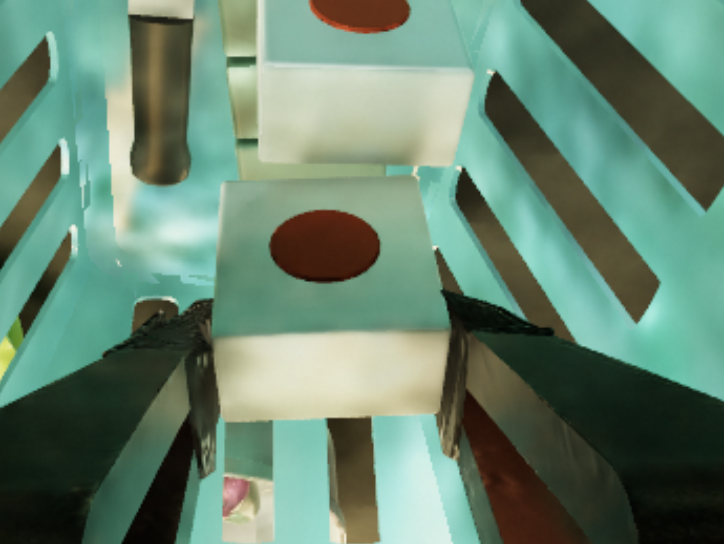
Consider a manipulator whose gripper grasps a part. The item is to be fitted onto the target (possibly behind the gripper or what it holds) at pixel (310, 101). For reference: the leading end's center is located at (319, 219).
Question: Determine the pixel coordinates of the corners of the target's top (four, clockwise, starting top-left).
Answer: (224, 66), (393, 57), (389, 133), (233, 141)

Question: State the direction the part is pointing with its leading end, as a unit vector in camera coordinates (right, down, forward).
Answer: [-0.04, -0.68, 0.73]

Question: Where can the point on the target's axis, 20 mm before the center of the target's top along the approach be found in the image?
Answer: (315, 158)

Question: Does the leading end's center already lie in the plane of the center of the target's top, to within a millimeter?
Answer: no

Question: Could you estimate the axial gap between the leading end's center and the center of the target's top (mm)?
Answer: 41 mm

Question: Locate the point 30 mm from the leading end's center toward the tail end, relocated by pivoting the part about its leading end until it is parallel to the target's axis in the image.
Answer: (329, 345)

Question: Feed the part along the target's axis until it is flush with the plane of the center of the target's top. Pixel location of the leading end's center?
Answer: (308, 93)

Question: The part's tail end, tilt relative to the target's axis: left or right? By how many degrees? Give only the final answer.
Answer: 0 degrees

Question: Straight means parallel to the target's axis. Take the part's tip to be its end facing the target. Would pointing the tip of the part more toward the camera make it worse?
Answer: No

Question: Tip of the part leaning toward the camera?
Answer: No

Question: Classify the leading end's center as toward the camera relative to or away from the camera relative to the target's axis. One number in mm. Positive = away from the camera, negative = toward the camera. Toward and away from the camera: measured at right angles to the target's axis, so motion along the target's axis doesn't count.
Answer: -2

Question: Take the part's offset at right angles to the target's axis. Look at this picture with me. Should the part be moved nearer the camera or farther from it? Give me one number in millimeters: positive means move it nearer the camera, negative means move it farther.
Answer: -2 mm
